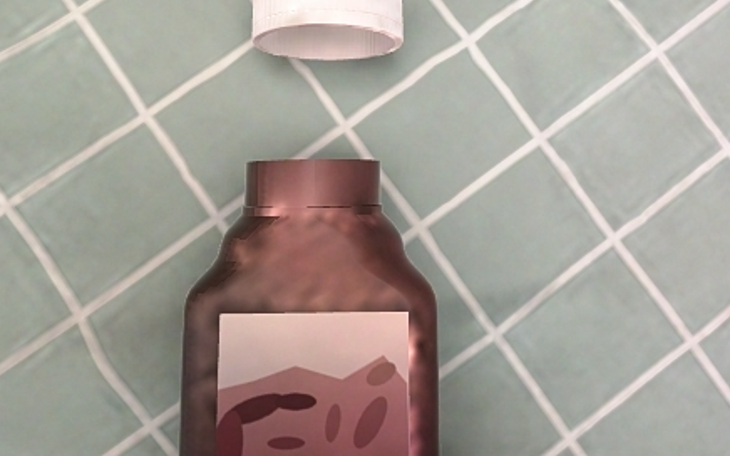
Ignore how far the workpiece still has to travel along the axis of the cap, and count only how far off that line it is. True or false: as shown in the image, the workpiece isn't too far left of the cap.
False
